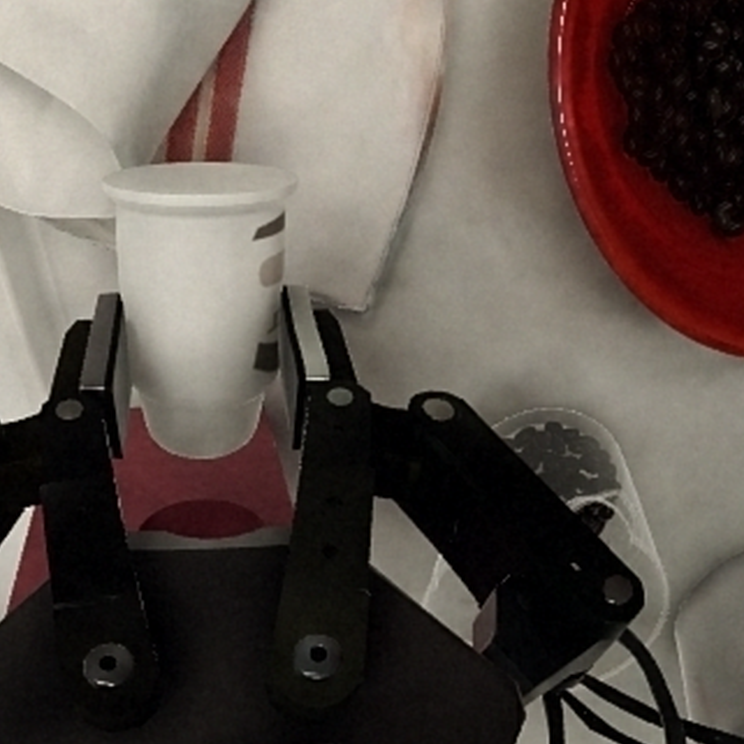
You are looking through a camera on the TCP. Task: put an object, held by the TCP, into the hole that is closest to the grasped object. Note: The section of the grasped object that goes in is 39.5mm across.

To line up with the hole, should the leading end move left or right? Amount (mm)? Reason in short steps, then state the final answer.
Leading end at (202, 438), hole at (202, 538)
Gap along the axis ≈ 44.6 mm
Pushed straight in, it lands at (205, 560)
Its miss has a component of 2.7 px right
Scale that way ≈ 3.25 px/mm
Offset = 2.7 / 3.25 = 0.8 mm
Final answer: left, 0.8 mm

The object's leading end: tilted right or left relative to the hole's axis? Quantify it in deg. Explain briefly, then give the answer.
Leading end at (202, 438)
50 mm back along its center line: (201, 261)
If it were straight, that would be at (195, 261)
The difference has a component of 5.4 px right
At about 4.14 px/mm, that's 5.4 / 4.14 = 1.3 mm
Its tail end leans asin(1.3 / 50) = 1° that way, so its leading end points left
Final answer: left, 1 degree

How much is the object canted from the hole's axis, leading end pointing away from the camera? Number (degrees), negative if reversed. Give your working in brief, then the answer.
If it were straight, the object would be seen about 58° from end-on
It's seen about 58° from end-on
Its tail end leans 58 - 58 = 0°
Final answer: 0

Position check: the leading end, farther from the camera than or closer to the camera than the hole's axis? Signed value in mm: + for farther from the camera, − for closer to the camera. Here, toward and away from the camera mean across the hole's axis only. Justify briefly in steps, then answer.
Leading end at (202, 438), hole at (202, 538)
Gap along the axis ≈ 44.6 mm
Pushed straight in, it lands at (205, 560)
Its miss has a component of 21.9 px closer to the camera
Scale that way ≈ 2.07 px/mm
Offset = 21.9 / 2.07 = 10.6 mm
Final answer: -10.6

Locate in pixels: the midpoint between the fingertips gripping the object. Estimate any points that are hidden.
(203, 314)

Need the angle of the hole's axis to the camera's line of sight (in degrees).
49 degrees

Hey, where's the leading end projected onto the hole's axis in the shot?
(198, 419)
